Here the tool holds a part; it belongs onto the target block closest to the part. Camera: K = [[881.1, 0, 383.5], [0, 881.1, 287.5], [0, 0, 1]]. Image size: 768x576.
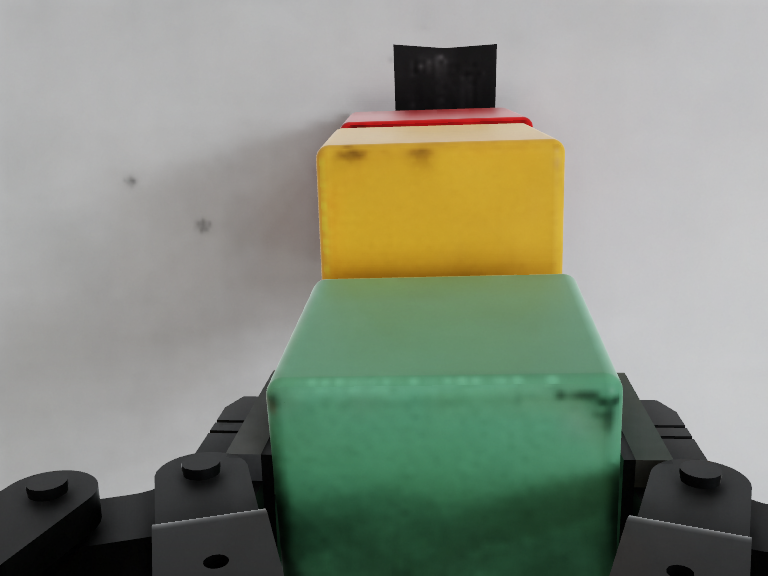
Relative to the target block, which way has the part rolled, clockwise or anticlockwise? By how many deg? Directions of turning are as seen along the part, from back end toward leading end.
Anticlockwise, 1°
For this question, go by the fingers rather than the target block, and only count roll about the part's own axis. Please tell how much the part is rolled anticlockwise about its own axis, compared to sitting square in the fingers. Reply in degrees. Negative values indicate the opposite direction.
1
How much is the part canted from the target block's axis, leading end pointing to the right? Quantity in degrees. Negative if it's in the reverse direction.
4
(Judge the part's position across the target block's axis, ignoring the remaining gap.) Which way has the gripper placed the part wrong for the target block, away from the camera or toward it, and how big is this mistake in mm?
Away from the camera, 22.1 mm.
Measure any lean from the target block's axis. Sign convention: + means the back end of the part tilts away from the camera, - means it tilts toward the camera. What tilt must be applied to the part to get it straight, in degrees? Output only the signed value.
-3
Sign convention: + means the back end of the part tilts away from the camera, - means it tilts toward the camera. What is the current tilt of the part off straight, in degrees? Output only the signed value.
+3
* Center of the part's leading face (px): (446, 392)
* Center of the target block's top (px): (442, 266)
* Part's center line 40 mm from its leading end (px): (445, 509)
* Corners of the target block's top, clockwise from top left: (316, 148), (565, 141), (560, 377), (327, 383)
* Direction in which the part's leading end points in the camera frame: [0.07, -0.31, 0.95]
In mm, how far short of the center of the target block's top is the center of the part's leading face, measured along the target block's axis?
Can't tell exactly when looking along the axis: roughly 5 to 23 mm. A look from the side would settle it.
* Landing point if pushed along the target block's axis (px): (444, 376)
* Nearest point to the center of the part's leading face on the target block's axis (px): (444, 278)
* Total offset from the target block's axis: 22.4 mm
